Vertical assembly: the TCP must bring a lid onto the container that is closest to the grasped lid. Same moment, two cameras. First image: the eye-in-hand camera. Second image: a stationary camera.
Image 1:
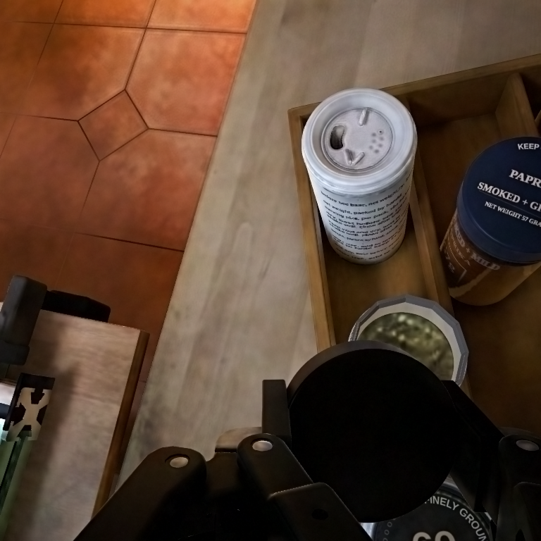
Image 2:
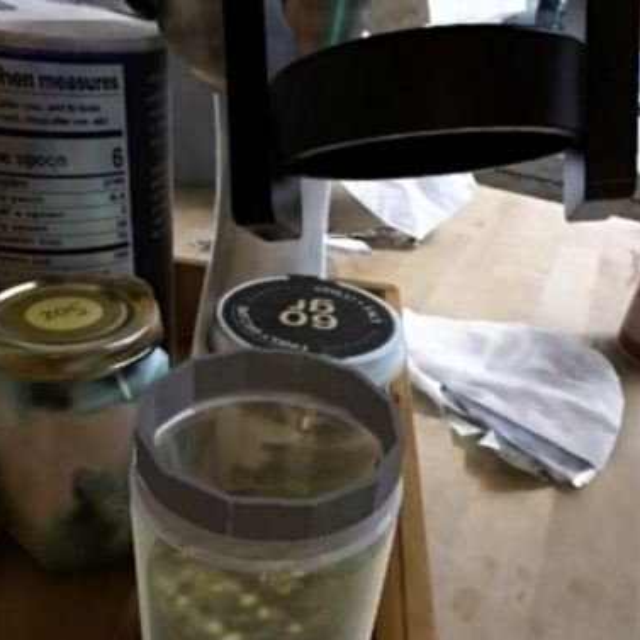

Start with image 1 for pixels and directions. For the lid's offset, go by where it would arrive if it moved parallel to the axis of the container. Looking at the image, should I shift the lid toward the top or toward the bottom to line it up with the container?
Shift it toward the top of the image.
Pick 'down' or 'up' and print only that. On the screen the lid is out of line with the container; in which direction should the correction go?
up
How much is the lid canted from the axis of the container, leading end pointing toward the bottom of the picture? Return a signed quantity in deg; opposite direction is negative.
-20
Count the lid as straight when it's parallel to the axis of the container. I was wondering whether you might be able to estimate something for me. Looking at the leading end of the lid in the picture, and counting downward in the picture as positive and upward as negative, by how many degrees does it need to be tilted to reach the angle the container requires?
+20°
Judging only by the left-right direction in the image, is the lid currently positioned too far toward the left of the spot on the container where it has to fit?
Yes
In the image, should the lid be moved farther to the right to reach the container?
Yes
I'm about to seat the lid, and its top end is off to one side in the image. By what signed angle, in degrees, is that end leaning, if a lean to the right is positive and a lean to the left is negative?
13°
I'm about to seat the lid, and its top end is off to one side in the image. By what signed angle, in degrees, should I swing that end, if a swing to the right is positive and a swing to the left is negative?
-13°
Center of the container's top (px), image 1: (407, 350)
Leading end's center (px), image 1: (361, 421)
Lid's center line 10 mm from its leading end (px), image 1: (369, 434)
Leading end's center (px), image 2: (427, 160)
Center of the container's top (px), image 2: (274, 414)
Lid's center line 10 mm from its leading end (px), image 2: (425, 94)
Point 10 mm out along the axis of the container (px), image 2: (278, 362)
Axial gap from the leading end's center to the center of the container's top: 38 mm
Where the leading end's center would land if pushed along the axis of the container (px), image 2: (390, 357)
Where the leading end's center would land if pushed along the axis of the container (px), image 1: (364, 420)
